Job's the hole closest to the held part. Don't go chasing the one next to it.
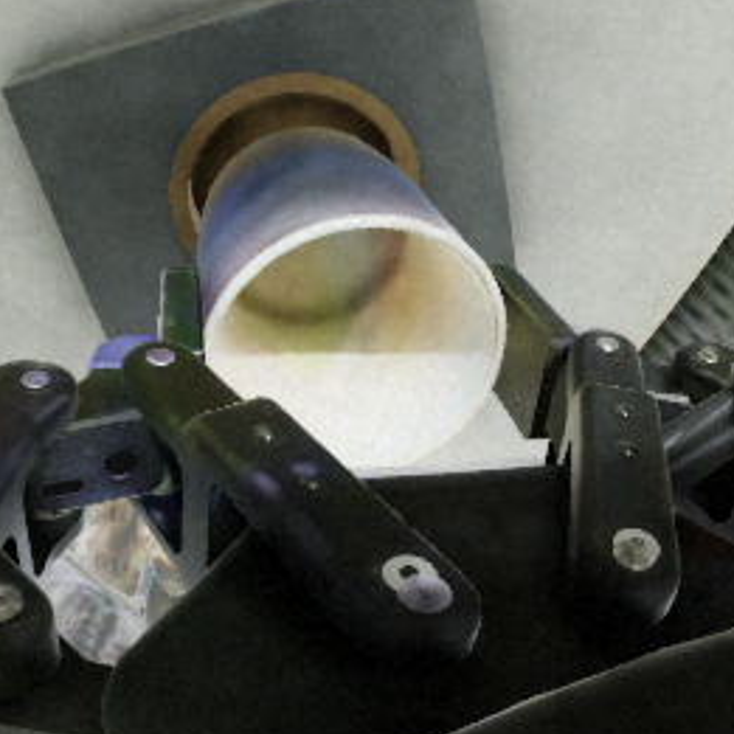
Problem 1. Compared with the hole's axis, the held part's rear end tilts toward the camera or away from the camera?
toward
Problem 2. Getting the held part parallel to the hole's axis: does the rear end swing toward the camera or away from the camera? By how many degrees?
away, 2 degrees
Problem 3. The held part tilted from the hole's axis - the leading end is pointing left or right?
left
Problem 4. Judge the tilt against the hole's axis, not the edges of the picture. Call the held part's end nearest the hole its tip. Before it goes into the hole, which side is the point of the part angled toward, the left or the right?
It's angled toward the left.
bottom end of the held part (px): x=303, y=222
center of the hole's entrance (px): x=296, y=195
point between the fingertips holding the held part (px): x=335, y=295
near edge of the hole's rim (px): x=274, y=95
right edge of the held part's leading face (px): x=401, y=199
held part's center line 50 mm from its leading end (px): x=341, y=320
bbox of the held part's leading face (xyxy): [202, 125, 402, 311]
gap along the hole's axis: 19.2 mm
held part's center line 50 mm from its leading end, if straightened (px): x=324, y=329
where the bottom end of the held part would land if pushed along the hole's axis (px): x=297, y=192
